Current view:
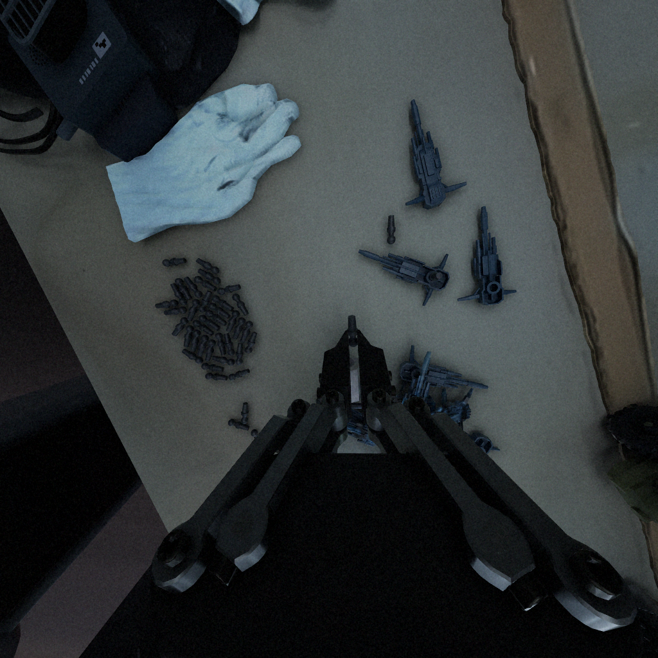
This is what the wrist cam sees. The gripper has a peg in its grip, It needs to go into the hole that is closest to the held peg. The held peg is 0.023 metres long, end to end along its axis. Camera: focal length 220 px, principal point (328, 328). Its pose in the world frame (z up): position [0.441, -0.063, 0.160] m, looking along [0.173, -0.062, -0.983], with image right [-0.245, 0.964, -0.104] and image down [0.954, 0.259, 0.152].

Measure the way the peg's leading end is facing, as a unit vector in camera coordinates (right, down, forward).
[0.11, 0.87, 0.49]
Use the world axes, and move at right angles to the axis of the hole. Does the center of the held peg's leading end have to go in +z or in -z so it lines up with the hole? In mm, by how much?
-z, 2.9 mm
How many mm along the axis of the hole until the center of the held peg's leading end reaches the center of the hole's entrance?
16.8 mm
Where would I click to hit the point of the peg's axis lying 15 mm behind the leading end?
(352, 327)
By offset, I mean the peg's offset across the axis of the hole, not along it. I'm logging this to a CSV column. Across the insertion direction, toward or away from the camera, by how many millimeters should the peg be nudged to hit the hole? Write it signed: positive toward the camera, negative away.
-3.4
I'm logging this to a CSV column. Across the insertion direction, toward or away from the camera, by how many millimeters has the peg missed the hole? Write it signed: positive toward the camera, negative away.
3.4
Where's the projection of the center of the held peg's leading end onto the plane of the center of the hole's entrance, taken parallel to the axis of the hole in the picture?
(354, 364)
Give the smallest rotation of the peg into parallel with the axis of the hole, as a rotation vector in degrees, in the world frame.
[0, 1, 0]
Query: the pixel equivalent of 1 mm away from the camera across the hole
0.9
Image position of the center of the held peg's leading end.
(353, 346)
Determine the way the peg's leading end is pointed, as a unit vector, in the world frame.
[0.88, 0.30, -0.36]
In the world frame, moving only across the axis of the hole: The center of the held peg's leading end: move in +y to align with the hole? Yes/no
No
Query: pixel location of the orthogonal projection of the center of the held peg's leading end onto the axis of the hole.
(344, 344)
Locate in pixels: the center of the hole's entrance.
(345, 362)
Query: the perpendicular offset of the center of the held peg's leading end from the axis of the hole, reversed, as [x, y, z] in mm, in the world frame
[0.9, -6.5, -2.9]
